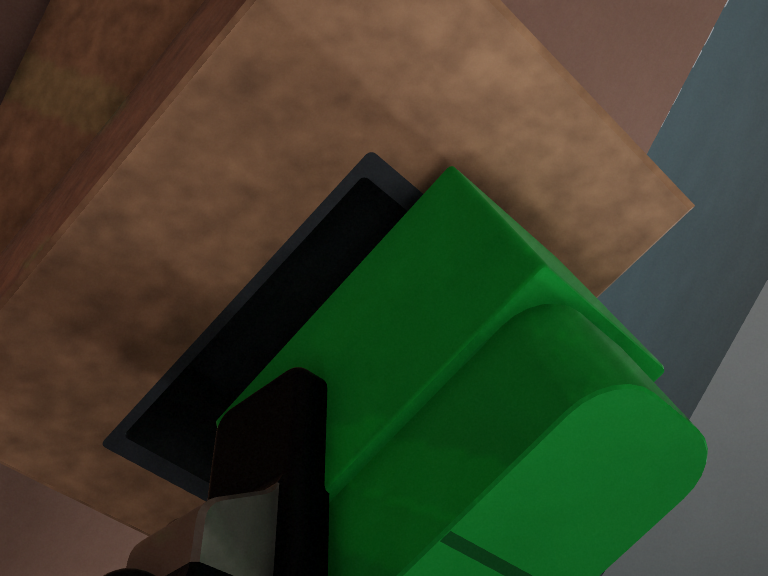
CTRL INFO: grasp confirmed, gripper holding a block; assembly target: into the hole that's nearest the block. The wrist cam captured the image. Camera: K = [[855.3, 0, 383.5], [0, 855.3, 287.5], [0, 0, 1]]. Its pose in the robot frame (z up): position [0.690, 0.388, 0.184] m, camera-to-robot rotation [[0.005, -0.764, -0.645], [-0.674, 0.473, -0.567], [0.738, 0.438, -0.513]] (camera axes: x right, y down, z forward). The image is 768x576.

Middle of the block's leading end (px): (389,340)
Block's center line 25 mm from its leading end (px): (433,423)
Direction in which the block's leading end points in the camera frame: [-0.28, -0.48, 0.83]
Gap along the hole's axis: 4.2 mm
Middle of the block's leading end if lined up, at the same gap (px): (315,375)
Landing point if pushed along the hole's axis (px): (385,328)
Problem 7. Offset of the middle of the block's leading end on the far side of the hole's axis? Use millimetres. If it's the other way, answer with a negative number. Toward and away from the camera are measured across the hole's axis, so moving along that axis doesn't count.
-3.3
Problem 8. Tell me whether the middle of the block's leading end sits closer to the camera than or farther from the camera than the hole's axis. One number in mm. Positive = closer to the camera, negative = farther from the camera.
3.3
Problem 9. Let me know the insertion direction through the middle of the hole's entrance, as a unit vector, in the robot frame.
[-0.20, -0.59, -0.78]
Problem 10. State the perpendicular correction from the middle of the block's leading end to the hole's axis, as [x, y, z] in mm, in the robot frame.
[-5.7, 11.9, -7.6]
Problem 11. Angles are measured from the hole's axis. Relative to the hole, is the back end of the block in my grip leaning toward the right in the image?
Yes
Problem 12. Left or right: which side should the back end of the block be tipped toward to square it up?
Left
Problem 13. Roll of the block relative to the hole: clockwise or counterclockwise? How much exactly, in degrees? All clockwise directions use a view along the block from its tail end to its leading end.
0.3° clockwise
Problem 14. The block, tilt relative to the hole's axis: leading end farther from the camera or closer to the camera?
Closer
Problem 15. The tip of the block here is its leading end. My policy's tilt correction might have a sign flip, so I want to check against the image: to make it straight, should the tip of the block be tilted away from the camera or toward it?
The tip should be tilted away from the camera.
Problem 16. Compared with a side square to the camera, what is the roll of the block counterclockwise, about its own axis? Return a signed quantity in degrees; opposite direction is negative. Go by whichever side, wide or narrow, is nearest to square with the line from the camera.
22.9
